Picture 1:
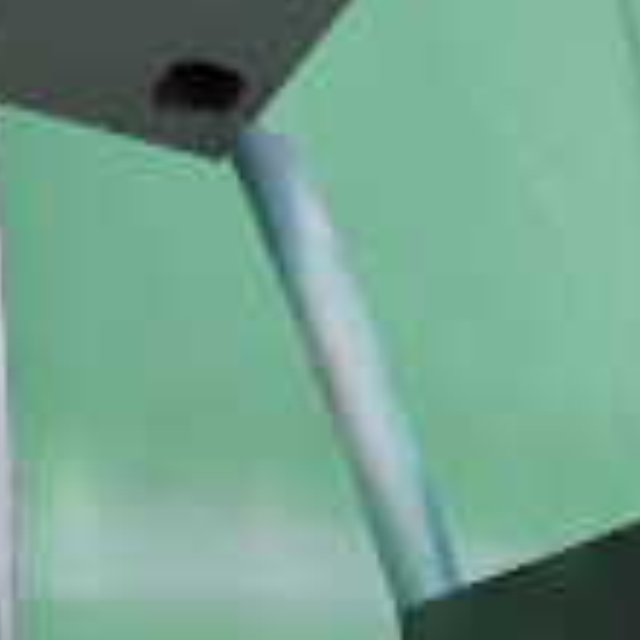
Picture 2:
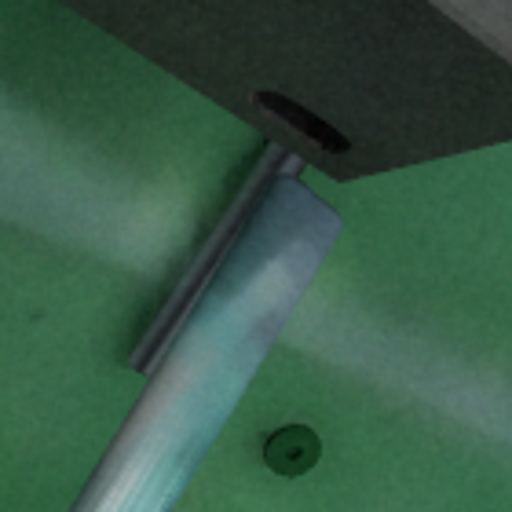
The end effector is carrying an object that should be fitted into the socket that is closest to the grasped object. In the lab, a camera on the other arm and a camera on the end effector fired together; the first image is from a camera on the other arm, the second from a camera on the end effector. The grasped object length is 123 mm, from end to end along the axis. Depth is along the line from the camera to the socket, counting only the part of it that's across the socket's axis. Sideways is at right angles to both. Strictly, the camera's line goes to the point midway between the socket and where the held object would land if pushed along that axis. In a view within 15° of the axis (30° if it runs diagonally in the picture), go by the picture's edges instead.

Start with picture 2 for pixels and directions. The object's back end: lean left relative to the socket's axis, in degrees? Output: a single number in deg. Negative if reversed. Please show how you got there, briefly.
Leading end at (311, 196)
30 mm back along its center line: (154, 453)
If it were straight, that would be at (192, 473)
The difference has a component of 42.7 px left
At about 10.15 px/mm, that's 42.7 / 10.15 = 4.2 mm
Its back end leans asin(4.2 / 30) = 8° that way, so its leading end points right
Final answer: 8
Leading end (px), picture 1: (259, 142)
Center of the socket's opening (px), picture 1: (198, 91)
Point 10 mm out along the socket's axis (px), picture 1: (246, 174)
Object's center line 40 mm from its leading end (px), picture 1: (400, 512)
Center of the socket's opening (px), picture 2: (299, 122)
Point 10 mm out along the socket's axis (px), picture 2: (260, 214)
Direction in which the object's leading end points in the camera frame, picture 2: [0.52, -0.85, 0.04]
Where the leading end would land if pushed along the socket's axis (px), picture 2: (335, 140)
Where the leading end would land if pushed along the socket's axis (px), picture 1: (229, 91)
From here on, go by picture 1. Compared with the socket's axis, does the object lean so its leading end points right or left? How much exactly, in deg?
Right, 6°
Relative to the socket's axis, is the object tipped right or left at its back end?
Left
